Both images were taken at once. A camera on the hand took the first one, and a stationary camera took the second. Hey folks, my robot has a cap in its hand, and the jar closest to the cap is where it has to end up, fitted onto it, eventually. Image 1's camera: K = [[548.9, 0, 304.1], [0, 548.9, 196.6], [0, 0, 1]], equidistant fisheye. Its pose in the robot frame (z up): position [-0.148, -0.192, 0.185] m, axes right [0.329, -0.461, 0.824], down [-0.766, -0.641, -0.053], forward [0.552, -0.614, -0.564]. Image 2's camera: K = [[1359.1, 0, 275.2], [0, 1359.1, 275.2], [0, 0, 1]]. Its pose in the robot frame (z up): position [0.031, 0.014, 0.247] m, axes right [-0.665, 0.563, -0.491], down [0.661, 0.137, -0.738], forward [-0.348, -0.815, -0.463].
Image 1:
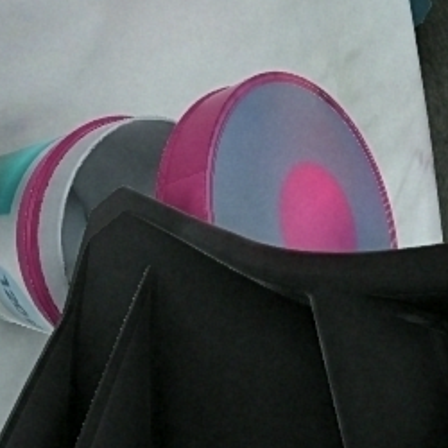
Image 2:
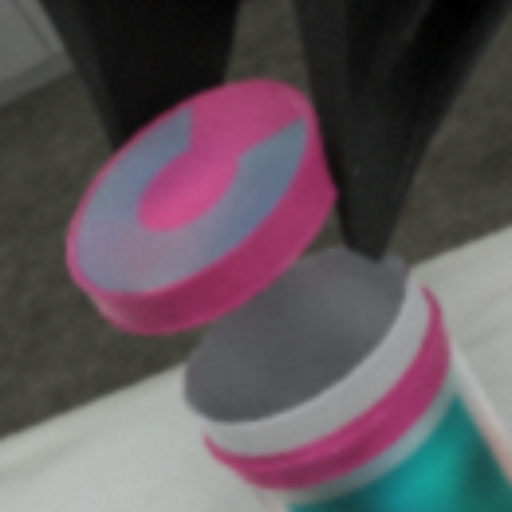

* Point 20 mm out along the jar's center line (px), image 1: [216, 237]
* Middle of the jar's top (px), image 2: [293, 330]
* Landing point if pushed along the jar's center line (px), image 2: [290, 331]

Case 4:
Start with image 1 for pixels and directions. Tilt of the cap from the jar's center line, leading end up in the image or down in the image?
Down

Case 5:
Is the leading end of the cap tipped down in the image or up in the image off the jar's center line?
Down
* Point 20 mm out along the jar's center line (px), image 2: [255, 274]

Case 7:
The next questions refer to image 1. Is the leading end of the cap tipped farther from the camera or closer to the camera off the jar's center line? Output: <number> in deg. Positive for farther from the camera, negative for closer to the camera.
1
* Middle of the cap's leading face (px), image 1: [278, 236]
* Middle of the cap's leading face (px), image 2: [214, 218]
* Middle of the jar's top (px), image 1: [164, 237]
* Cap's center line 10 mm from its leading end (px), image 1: [313, 228]
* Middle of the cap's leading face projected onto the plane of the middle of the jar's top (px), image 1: [166, 237]

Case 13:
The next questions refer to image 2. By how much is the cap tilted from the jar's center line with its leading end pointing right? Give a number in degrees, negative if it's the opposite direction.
4

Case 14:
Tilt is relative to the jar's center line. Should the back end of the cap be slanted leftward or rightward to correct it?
It should be slanted rightward.
